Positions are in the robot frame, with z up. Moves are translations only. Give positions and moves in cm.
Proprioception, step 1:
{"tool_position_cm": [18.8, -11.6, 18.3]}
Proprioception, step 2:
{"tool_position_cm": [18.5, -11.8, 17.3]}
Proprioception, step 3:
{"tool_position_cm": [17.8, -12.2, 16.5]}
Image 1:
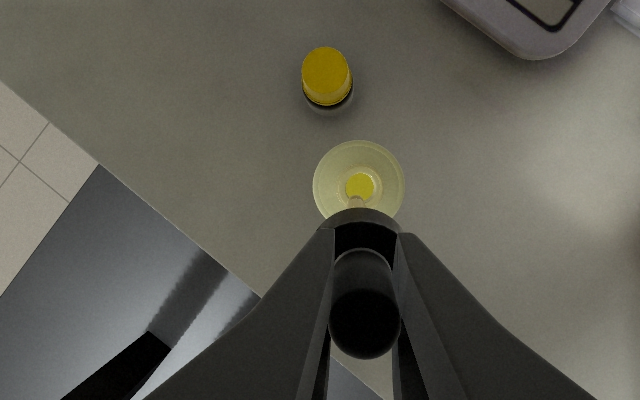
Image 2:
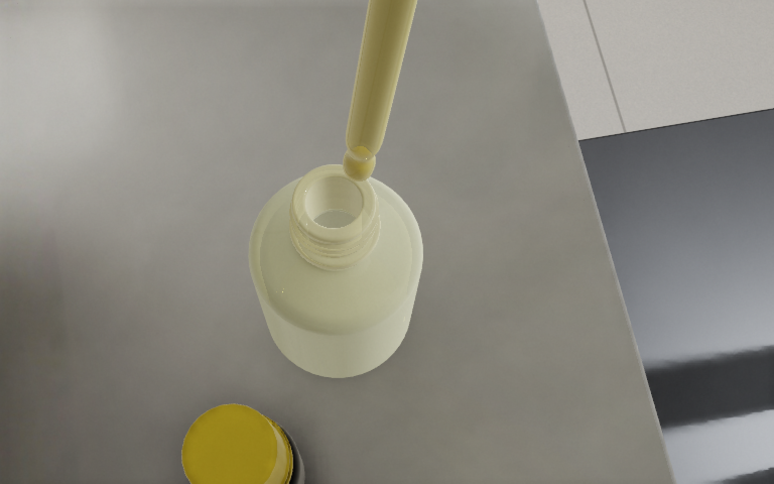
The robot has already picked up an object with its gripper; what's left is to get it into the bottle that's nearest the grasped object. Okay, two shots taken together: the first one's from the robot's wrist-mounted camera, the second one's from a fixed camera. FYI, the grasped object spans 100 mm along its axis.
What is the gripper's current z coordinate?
16.5
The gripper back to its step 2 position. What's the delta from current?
[0.7, 0.4, 0.8]
